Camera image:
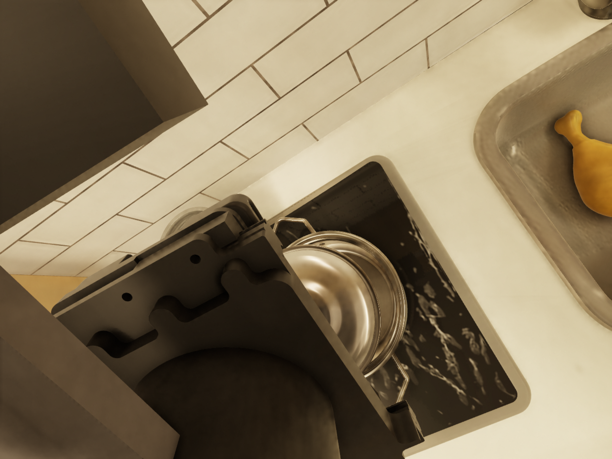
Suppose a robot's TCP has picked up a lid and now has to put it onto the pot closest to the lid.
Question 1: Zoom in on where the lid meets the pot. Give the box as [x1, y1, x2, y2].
[130, 99, 490, 459]
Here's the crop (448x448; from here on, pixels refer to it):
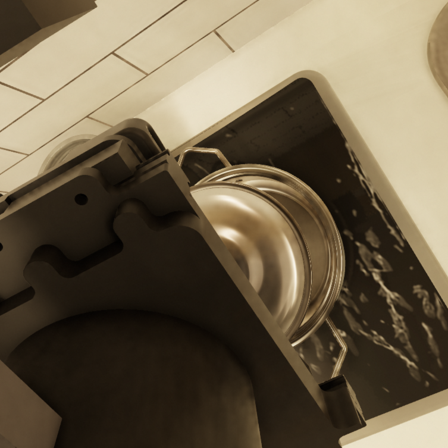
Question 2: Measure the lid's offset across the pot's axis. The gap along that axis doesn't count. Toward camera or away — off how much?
9.0 mm away from the camera.
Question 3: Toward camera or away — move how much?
9.0 mm toward the camera.
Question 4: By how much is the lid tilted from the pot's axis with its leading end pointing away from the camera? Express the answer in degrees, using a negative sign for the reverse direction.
+7
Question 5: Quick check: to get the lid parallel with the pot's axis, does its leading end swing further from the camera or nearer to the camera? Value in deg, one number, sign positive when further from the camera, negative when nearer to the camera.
-7
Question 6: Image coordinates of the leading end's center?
[219, 272]
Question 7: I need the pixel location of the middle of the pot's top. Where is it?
[245, 256]
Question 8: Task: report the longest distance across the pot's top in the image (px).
194 px
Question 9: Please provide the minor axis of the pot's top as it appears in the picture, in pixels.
179 px
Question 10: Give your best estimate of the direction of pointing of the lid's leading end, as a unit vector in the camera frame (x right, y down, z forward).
[0.25, 0.17, 0.95]
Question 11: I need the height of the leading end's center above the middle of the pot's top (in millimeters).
17.7 mm
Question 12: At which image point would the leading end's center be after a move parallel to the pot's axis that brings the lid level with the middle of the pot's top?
[231, 269]
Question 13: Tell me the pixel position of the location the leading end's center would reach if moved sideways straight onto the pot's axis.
[234, 258]
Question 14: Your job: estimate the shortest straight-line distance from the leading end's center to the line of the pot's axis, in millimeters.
10.4 mm
